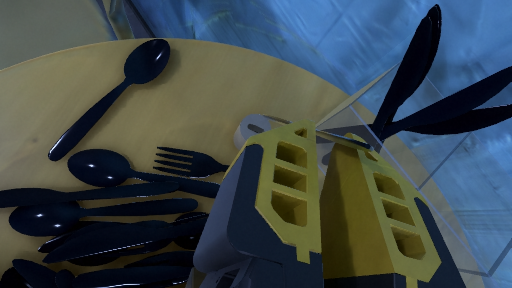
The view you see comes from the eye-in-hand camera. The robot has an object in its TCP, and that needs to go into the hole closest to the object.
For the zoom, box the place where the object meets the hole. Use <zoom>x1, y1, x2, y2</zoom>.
<zoom>200, 50, 300, 150</zoom>
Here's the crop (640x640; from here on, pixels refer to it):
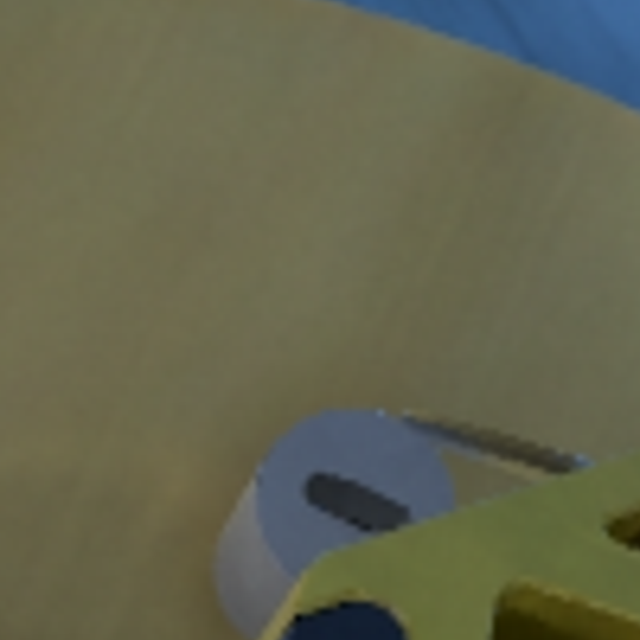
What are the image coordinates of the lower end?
(433, 431)
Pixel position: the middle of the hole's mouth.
(358, 505)
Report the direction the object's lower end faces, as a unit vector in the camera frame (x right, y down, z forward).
[-0.17, -0.15, 0.98]
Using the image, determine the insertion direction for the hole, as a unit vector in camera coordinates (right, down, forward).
[-0.22, 0.23, 0.95]
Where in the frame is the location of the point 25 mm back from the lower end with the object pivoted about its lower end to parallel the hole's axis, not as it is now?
(490, 362)
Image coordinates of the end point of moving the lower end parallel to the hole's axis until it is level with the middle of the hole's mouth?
(397, 475)
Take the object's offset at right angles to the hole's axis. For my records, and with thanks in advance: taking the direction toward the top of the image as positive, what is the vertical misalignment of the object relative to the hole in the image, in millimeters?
+5 mm
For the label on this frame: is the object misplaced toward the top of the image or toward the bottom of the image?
Top
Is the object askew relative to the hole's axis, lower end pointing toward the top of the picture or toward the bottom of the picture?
up
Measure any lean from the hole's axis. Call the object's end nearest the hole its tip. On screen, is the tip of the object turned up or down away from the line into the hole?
up
